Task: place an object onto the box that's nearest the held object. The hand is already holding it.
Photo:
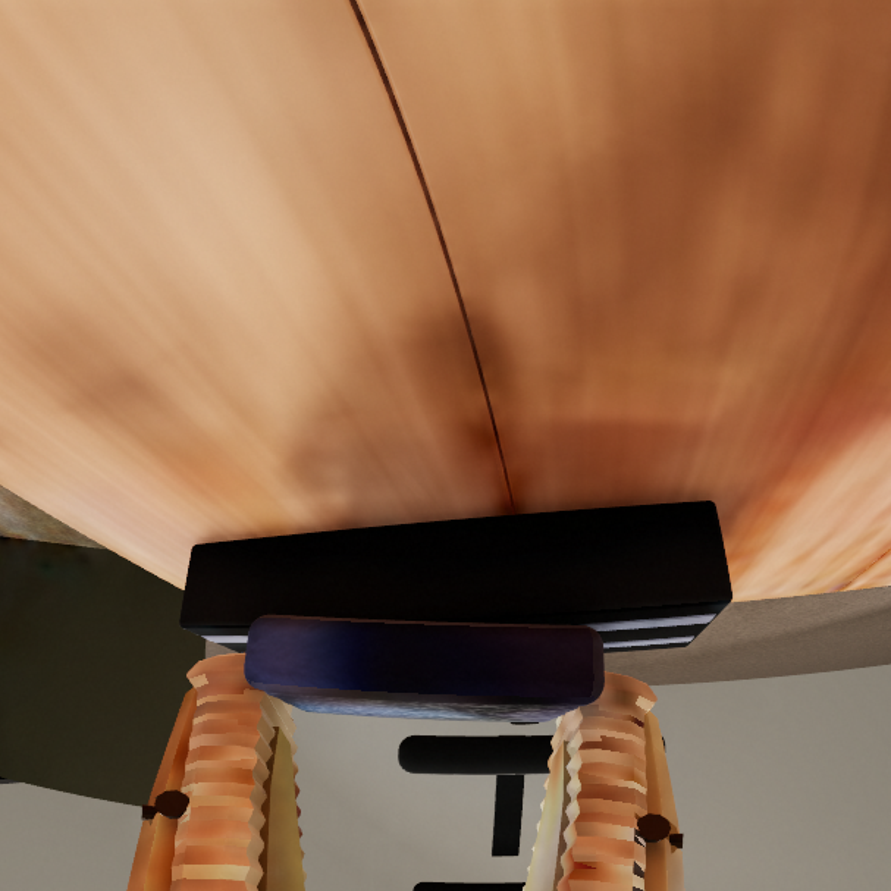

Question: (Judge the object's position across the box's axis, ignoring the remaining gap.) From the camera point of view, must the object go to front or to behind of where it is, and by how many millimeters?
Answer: To behind, 27.2 mm
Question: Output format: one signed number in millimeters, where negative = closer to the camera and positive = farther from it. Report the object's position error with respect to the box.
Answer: -27.2
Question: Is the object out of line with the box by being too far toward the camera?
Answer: Yes
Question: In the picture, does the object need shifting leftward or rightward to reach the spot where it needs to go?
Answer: It needs shifting rightward.
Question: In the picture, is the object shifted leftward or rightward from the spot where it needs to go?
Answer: It's shifted leftward.
